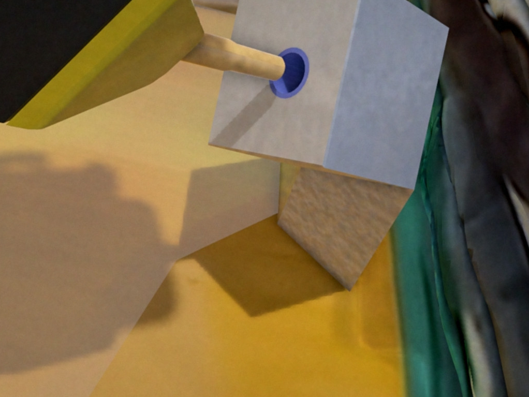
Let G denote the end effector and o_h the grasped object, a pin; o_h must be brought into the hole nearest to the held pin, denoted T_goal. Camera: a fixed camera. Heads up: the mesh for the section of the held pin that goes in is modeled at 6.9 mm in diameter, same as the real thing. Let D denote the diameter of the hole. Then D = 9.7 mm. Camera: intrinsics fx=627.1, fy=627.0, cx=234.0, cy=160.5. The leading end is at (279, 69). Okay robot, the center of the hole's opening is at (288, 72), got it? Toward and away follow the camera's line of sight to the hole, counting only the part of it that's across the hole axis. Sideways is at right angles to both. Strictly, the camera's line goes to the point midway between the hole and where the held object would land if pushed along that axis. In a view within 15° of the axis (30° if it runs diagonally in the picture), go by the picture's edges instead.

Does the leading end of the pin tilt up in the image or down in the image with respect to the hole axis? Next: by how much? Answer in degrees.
up, 6°

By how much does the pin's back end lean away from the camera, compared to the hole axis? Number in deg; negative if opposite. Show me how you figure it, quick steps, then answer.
Leading end at (279, 69)
20 mm back along its center line: (203, 49)
If it were straight, that would be at (216, 44)
The difference has a component of 12.5 px away from the camera
At about 3.02 px/mm, that's 12.5 / 3.02 = 4.1 mm
Its back end leans asin(4.1 / 20) = 12° that way, so its leading end points toward the camera
Answer: 12
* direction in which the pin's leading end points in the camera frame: [0.84, 0.14, 0.52]
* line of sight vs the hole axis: 44°
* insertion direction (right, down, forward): [0.70, 0.16, 0.70]
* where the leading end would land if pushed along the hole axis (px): (288, 73)
